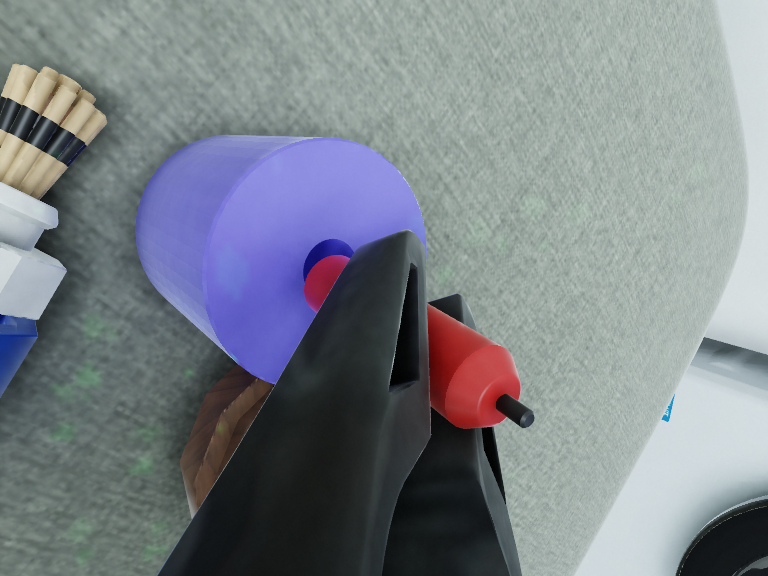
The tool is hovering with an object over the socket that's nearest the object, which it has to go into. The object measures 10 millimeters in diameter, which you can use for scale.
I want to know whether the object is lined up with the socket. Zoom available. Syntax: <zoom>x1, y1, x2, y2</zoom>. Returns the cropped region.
<zoom>190, 120, 530, 460</zoom>
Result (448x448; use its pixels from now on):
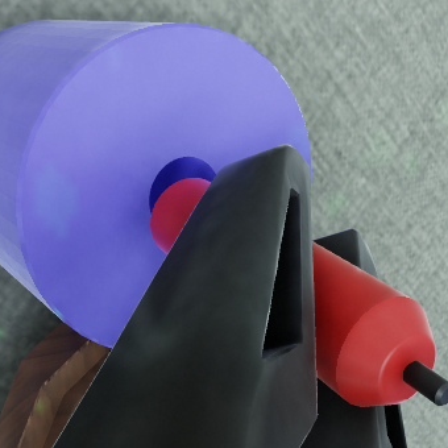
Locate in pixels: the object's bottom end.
(187, 217)
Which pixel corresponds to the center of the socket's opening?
(185, 196)
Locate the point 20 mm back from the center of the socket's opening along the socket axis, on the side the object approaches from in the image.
(276, 233)
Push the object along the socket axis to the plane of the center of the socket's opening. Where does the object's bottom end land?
(153, 202)
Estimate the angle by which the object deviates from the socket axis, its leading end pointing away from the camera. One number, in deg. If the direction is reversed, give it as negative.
0
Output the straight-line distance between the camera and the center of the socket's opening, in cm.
9.6 cm
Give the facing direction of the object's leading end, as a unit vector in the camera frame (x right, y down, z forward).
[-0.54, -0.32, 0.78]
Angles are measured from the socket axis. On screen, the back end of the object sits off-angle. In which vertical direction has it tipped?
Down
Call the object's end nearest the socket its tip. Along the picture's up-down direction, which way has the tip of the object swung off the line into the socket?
Upward
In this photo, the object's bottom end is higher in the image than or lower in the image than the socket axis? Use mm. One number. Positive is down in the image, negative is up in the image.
2.3
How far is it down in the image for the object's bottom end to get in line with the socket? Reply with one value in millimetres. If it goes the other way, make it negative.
-2.3
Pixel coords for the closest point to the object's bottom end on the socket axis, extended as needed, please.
(220, 210)
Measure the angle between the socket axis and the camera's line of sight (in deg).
33°
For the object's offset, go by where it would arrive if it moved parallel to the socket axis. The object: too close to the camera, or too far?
Too close
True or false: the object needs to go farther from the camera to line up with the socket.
True
